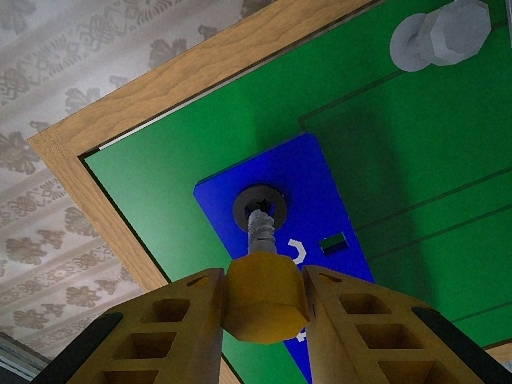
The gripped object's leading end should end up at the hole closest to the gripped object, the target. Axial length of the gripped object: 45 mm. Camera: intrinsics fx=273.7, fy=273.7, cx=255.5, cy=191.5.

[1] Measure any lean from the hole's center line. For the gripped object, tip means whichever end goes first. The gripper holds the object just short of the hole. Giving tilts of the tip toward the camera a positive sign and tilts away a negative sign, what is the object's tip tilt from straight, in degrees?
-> +17°
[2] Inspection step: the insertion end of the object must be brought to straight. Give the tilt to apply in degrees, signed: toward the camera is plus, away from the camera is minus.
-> -17°
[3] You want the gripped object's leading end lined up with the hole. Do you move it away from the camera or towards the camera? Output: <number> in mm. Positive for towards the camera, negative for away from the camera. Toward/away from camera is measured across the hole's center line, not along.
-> -0.4
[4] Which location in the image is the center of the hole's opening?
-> (260, 211)
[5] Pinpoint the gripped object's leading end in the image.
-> (260, 216)
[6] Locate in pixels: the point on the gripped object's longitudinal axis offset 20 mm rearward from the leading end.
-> (262, 255)
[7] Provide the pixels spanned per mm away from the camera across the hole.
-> 2.1
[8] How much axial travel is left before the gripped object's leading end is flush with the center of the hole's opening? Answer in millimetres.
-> 5.6 mm
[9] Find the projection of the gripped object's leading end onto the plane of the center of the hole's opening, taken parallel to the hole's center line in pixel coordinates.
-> (260, 210)
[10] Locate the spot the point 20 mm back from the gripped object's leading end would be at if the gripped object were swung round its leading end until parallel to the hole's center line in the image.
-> (262, 242)
